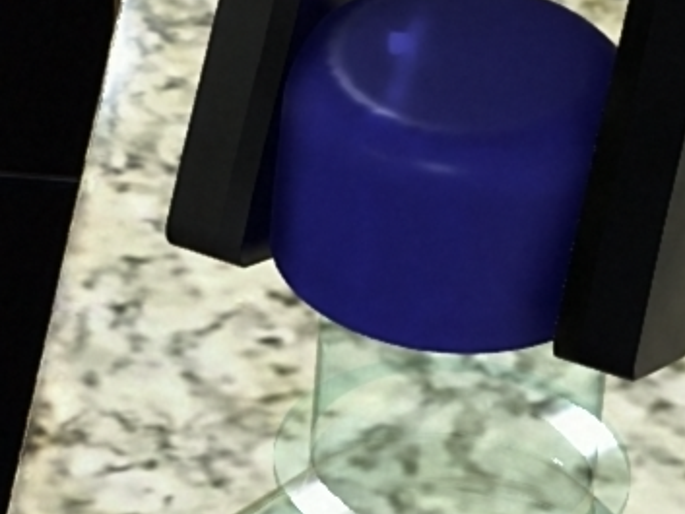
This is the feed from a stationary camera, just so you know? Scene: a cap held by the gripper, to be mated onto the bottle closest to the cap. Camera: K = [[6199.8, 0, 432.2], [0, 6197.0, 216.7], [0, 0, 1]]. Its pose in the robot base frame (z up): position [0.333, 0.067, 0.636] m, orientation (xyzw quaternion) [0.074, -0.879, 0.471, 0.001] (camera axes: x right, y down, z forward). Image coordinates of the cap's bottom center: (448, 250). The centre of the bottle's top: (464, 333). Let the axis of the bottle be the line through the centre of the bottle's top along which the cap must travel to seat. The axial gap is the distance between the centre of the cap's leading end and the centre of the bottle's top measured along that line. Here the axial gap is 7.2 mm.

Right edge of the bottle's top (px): (611, 346)
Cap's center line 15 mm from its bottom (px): (462, 107)
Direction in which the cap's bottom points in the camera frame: [-0.08, 0.82, 0.57]
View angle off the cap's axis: 55°
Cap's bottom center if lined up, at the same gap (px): (470, 264)
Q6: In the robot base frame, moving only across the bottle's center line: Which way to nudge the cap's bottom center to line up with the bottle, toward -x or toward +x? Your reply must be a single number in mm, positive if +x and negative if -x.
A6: -2.1
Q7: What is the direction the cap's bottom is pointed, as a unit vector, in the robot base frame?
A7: [0.01, -0.02, -1.00]
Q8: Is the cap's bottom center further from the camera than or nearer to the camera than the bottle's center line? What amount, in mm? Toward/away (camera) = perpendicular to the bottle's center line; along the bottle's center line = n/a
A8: 1.9 mm further
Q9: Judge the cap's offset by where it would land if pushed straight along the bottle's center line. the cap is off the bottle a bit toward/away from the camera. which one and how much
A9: away, 1.9 mm
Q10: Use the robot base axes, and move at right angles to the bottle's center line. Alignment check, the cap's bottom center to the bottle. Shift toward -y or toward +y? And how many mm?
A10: 1.7 mm +y
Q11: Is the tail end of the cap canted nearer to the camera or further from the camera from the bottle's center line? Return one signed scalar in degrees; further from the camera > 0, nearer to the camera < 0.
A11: -1
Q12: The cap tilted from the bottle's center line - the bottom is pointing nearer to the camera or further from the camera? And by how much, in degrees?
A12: 1° further
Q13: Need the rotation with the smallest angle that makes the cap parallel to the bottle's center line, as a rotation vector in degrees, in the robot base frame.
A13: [1, 0, 0]
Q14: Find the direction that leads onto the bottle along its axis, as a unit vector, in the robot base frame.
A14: [0.00, 0.00, -1.00]
